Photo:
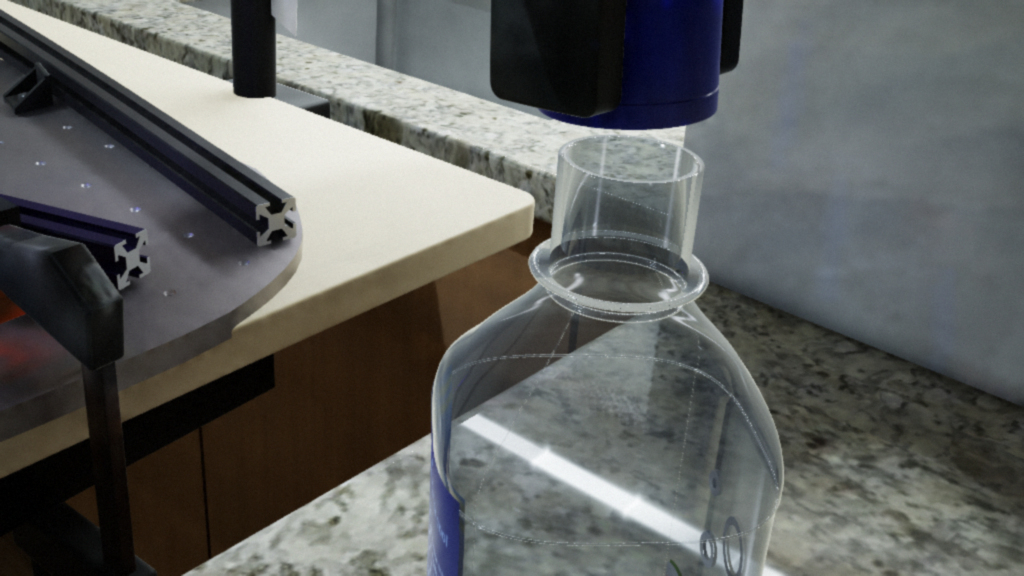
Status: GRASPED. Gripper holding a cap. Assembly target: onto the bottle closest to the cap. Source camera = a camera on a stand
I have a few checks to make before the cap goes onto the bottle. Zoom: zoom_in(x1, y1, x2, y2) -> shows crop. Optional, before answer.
zoom_in(430, 0, 780, 350)
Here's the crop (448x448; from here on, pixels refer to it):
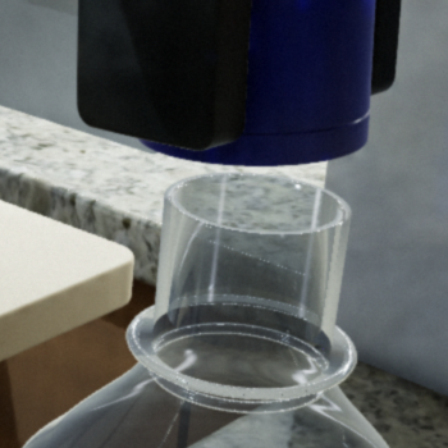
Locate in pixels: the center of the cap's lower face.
(250, 136)
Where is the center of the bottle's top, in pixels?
(257, 202)
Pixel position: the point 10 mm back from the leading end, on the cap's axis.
(253, 60)
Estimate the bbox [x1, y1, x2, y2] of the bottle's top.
[163, 172, 351, 236]
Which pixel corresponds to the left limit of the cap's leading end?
(136, 133)
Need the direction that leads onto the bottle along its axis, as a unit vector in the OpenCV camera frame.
[-0.06, 0.89, 0.44]
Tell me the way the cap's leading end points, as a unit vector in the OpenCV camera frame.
[0.00, 0.92, 0.40]
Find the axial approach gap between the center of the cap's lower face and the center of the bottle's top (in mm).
8.9 mm
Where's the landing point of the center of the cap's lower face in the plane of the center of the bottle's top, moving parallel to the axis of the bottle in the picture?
(243, 199)
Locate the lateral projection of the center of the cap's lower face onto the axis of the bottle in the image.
(264, 139)
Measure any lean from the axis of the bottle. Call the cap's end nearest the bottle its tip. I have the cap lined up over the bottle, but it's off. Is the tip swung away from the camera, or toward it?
Toward the camera.
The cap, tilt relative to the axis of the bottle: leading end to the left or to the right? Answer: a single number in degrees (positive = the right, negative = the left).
4
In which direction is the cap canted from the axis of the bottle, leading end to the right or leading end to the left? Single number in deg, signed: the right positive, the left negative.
4
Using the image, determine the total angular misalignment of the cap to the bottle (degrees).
5 degrees
